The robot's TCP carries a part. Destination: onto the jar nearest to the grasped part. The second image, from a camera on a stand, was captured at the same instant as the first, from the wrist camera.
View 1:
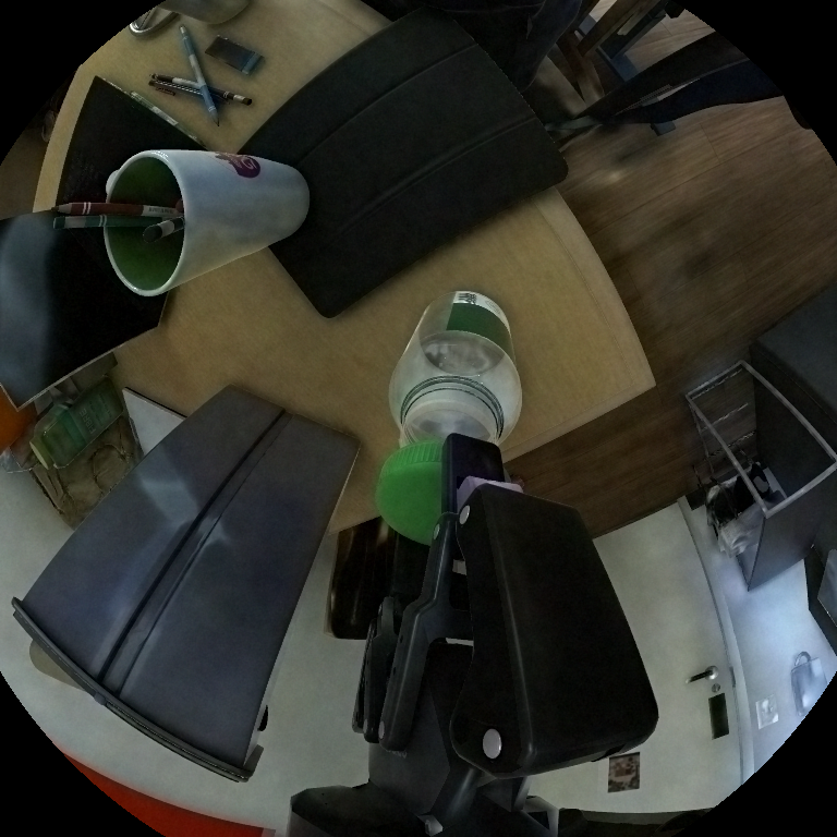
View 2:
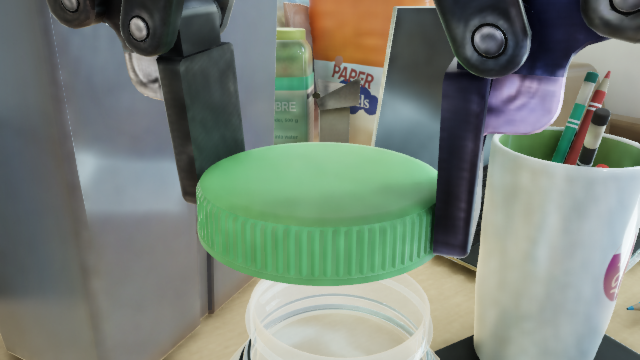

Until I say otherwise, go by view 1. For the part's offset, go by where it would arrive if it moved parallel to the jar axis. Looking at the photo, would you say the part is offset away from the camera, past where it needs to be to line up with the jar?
Yes
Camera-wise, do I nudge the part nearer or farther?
nearer
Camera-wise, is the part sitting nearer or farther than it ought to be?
farther
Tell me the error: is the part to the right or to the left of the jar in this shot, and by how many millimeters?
To the right, 2.0 millimeters
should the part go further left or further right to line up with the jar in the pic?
further left
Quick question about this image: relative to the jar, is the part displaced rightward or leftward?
It's displaced rightward.
